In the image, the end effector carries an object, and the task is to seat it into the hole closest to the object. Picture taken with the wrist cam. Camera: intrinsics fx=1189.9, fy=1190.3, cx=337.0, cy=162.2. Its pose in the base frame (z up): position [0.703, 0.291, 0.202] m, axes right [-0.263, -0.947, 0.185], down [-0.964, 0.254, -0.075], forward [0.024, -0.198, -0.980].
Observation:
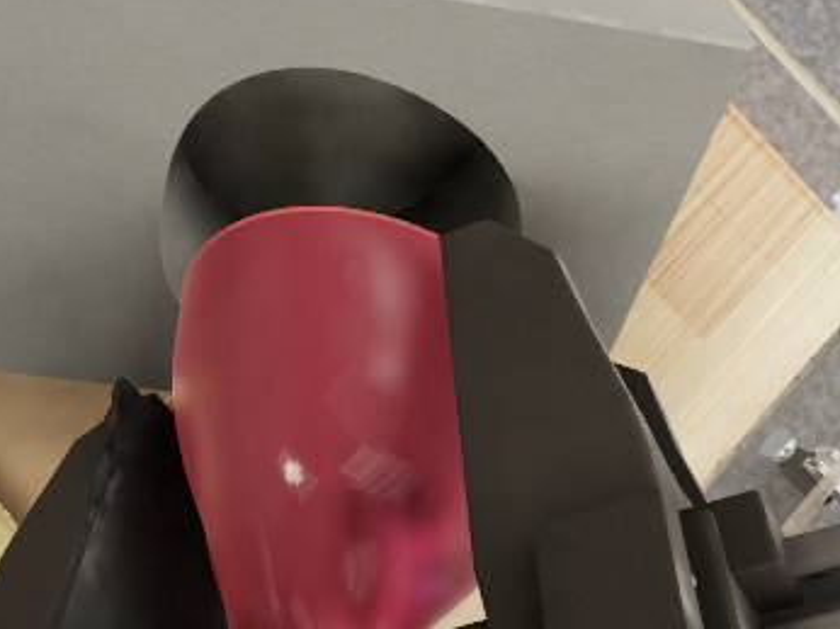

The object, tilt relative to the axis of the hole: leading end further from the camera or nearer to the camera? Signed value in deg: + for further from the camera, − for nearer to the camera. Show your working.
Leading end at (336, 324)
30 mm back along its center line: (344, 560)
If it were straight, that would be at (345, 534)
The difference has a component of 29.5 px further from the camera
At about 6.13 px/mm, that's 29.5 / 6.13 = 4.8 mm
Its tail end leans asin(4.8 / 30) = 9° that way, so its leading end points nearer to the camera
Final answer: -9
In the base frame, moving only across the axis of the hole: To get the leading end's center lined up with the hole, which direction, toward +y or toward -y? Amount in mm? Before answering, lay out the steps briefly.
Move to the right ≈ 0.0 mm, along [-0.22, -0.96, 0.18]
Move further from the camera ≈ -10.2 mm, along [-0.77, 0.06, -0.63]
y: 0.0 × -0.96 + -10.2 × 0.06 = -0.6 mm
Final answer: -y, 0.6 mm
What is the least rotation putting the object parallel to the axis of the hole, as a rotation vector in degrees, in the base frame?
[2, 9, -1]
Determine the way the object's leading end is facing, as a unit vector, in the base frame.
[0.71, -0.29, -0.64]
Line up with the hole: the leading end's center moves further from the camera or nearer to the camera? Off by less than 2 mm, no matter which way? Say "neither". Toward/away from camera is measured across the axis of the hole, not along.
Nearer
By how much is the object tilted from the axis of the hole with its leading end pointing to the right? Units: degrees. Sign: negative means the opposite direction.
0
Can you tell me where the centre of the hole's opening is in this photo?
(331, 227)
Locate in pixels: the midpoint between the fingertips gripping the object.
(337, 384)
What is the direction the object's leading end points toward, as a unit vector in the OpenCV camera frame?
[-0.03, -0.71, 0.70]
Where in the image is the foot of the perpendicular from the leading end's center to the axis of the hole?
(332, 259)
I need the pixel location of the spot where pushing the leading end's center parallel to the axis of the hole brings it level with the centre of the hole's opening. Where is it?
(334, 291)
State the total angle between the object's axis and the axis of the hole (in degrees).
9°
